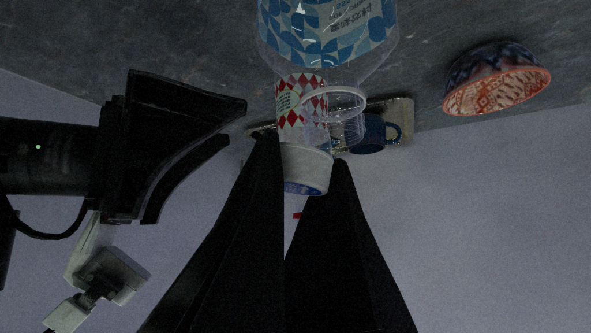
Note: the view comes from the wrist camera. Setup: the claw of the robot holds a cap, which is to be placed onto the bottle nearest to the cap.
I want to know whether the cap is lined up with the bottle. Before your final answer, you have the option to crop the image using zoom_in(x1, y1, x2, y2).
zoom_in(160, 20, 400, 260)
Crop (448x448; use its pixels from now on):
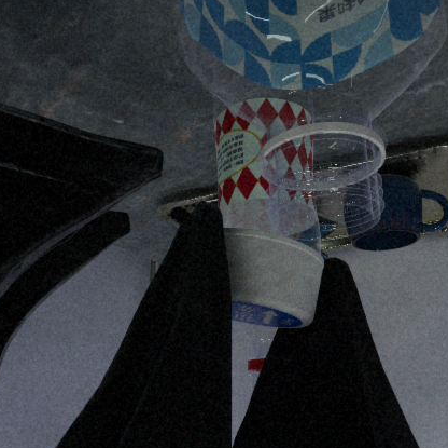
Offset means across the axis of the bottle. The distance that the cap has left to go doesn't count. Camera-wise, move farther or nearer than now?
Nearer
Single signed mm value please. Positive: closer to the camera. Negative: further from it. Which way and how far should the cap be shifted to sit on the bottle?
2
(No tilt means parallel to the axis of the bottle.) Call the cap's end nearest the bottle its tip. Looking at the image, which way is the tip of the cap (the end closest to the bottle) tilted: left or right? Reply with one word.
right
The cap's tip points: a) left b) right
b
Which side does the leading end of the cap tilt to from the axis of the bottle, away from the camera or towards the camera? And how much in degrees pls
2° away
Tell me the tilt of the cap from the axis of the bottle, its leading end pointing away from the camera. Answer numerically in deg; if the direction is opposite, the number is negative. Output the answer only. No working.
2
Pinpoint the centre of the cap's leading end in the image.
(259, 253)
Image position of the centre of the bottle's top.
(323, 224)
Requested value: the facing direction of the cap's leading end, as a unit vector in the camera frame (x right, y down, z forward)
[0.18, -0.95, 0.26]
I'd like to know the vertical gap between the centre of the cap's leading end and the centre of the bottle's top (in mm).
5
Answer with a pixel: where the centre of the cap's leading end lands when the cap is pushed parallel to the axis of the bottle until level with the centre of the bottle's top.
(259, 231)
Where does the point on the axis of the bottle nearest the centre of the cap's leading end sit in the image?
(324, 246)
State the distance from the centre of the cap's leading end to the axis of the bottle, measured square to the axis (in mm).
15
